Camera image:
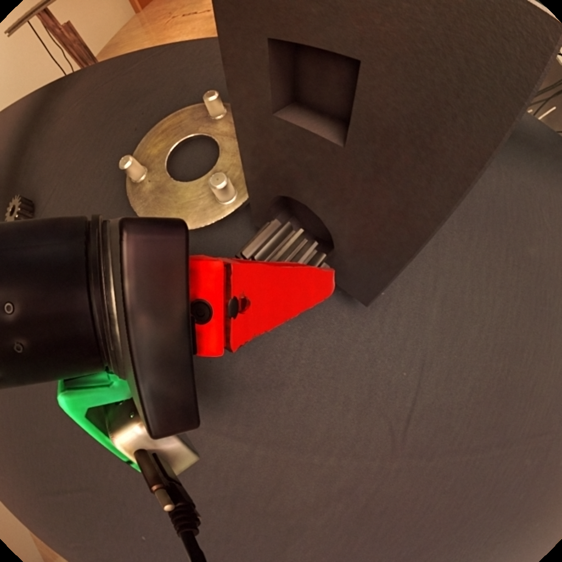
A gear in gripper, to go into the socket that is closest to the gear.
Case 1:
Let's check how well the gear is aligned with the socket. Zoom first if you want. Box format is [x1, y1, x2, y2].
[230, 170, 370, 310]
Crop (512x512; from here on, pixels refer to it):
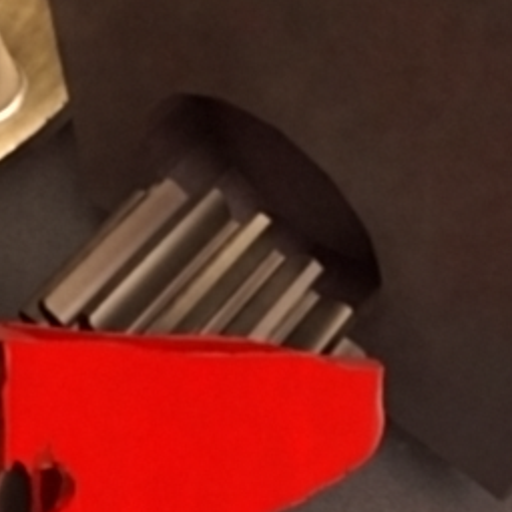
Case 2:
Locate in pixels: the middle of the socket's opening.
[258, 213]
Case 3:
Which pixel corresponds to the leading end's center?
[242, 293]
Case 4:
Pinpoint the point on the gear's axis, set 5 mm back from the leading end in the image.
[221, 316]
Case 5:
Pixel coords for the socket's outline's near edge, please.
[308, 154]
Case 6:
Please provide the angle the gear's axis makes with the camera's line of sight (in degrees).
63°
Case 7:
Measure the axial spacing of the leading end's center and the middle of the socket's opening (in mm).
9 mm
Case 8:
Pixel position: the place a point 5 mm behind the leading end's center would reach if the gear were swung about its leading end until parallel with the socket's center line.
[220, 316]
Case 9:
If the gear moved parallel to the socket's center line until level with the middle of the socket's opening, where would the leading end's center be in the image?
[281, 251]
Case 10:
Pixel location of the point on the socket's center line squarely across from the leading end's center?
[217, 255]
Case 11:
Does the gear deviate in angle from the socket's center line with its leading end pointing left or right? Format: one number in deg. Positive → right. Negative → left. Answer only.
-1
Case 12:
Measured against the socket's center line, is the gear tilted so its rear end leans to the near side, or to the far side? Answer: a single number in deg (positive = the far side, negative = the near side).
-5
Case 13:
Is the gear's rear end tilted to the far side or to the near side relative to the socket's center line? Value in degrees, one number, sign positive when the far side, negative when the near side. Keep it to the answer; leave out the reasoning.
-5
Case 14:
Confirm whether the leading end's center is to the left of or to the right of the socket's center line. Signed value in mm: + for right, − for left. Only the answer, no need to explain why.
6
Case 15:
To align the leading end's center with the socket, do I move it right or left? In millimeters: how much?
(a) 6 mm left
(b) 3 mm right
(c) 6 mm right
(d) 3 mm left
a
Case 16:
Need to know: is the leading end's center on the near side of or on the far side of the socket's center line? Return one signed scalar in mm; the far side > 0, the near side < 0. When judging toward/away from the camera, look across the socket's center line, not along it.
4
